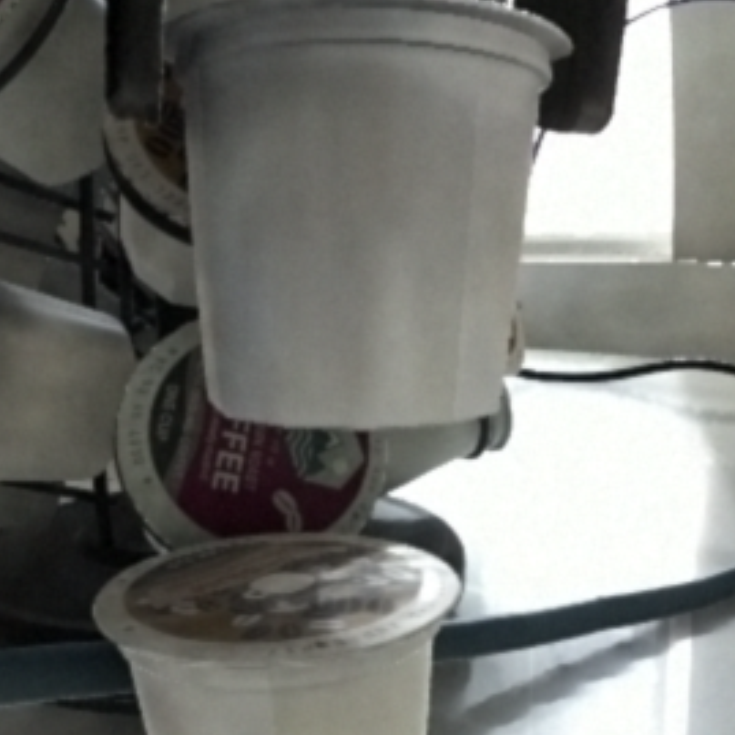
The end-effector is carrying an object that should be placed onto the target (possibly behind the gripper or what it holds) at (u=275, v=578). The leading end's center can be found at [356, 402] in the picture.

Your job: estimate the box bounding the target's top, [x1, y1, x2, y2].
[93, 527, 458, 654]

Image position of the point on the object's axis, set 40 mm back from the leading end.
[361, 82]

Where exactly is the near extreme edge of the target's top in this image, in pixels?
[269, 654]

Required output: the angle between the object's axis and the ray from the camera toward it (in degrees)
80 deg

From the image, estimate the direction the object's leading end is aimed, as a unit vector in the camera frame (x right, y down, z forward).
[-0.02, 0.96, 0.28]

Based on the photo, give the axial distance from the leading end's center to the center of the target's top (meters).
0.0244 m

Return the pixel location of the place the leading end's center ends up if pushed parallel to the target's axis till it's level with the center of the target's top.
[363, 585]

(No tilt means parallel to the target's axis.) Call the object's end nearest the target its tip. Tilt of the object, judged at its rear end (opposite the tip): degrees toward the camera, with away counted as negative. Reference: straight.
2°

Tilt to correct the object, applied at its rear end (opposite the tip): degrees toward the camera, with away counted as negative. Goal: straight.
-2°

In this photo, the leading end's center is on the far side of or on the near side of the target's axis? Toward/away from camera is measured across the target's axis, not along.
Near side

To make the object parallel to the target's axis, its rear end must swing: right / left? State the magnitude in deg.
Left, 2 deg

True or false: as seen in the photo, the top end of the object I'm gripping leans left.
False
